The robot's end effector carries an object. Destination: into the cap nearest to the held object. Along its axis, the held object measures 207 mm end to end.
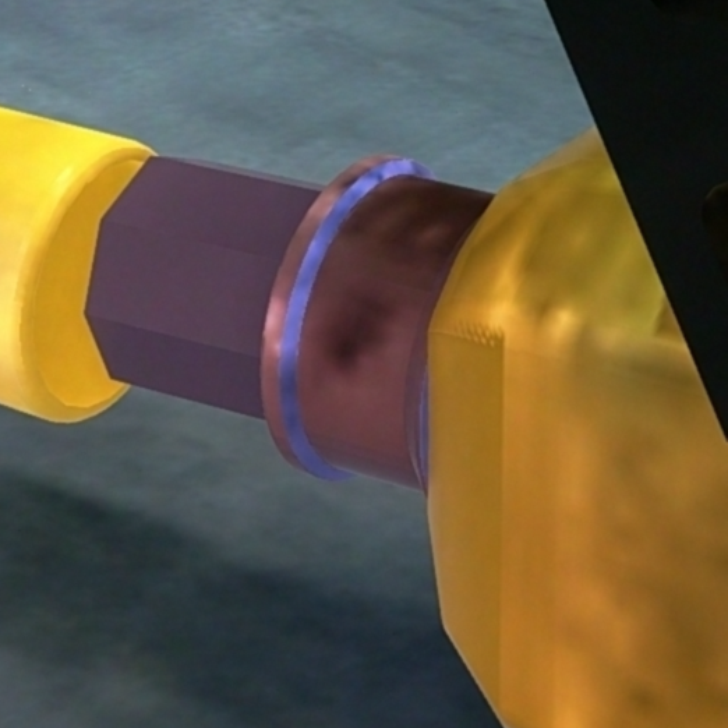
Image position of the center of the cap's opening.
[108, 285]

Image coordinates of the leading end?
[154, 268]

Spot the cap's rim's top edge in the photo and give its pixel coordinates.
[145, 162]

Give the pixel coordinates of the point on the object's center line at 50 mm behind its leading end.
[603, 382]

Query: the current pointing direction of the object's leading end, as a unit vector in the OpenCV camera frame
[-0.76, -0.24, 0.61]

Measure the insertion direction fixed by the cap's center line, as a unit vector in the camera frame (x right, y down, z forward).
[-0.77, -0.27, 0.58]

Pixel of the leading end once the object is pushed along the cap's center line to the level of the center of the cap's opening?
[118, 257]

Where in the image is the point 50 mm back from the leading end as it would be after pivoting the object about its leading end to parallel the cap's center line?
[606, 400]

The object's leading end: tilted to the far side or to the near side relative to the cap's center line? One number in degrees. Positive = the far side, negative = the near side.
+2

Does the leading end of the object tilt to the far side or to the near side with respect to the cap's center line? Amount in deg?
Far side, 2°

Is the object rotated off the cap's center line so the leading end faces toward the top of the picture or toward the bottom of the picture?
Down

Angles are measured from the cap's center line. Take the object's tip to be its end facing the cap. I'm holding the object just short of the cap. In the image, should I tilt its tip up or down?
Up
